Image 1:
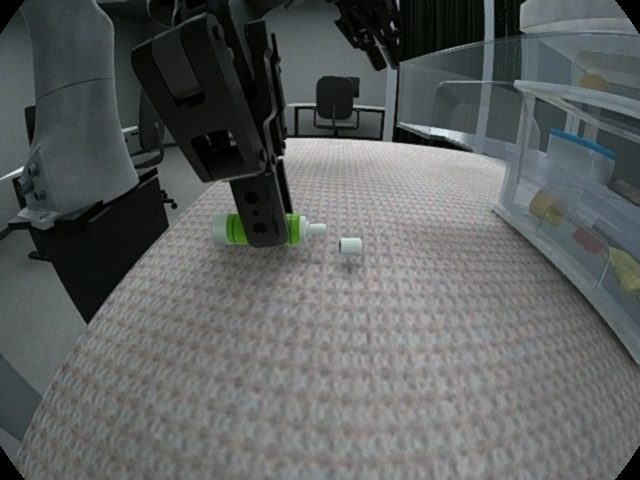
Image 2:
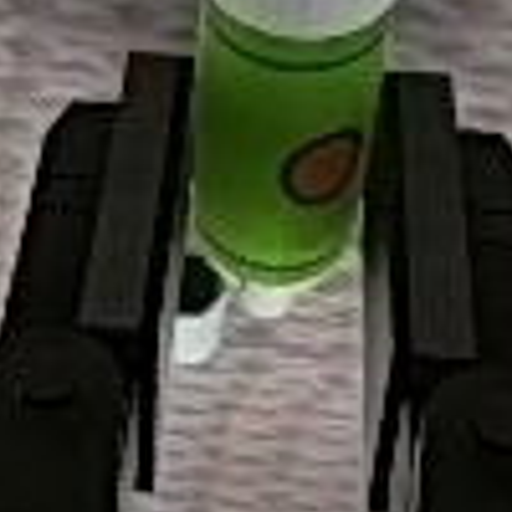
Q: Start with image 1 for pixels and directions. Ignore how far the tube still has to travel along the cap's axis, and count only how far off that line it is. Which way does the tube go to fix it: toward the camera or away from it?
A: Toward the camera, 5.3 mm.
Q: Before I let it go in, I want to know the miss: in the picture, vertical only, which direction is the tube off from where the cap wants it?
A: Up
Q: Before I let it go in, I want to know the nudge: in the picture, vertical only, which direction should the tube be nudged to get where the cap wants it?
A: Down
